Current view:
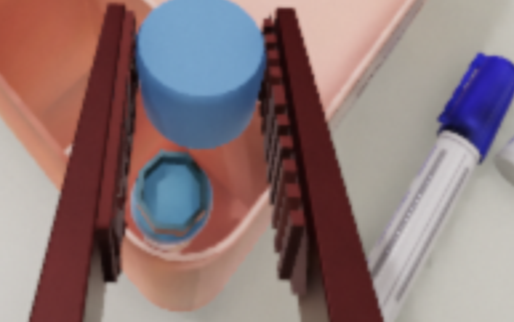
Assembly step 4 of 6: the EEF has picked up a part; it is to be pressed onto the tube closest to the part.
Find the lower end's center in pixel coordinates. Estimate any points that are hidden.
(198,98)
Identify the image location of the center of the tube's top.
(172,188)
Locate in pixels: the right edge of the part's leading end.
(253,98)
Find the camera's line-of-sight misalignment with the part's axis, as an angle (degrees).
33 deg
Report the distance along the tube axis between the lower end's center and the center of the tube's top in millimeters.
Hard to tell when looking along the axis: probably 38 to 57 mm. A side view would settle it.
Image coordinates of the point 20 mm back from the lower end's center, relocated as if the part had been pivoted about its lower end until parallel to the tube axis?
(202,61)
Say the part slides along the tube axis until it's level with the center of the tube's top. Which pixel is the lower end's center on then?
(191,156)
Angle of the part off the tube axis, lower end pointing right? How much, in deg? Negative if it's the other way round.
+1
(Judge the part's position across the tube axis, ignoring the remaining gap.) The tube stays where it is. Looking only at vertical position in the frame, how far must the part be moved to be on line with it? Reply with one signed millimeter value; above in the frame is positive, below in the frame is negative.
-8 mm
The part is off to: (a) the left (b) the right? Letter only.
b
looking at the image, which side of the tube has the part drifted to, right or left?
right
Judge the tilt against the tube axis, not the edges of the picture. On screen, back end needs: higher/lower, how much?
Lower, 12°
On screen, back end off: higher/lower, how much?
Higher, 12°
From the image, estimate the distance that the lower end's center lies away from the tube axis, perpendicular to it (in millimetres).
10 mm
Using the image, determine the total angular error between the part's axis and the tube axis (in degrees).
12 deg
